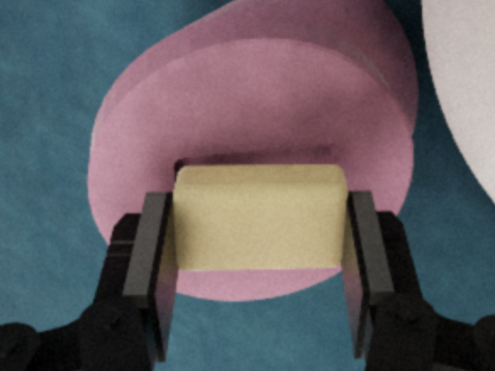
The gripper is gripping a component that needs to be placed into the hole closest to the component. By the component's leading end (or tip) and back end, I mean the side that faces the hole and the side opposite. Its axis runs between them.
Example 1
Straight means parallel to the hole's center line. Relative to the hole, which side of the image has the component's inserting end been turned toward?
Right
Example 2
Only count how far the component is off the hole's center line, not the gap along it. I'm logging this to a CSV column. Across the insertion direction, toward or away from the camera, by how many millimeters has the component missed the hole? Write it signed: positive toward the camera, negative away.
3.0
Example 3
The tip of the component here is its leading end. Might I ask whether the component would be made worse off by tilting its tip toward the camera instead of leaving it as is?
No
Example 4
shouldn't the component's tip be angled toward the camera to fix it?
yes
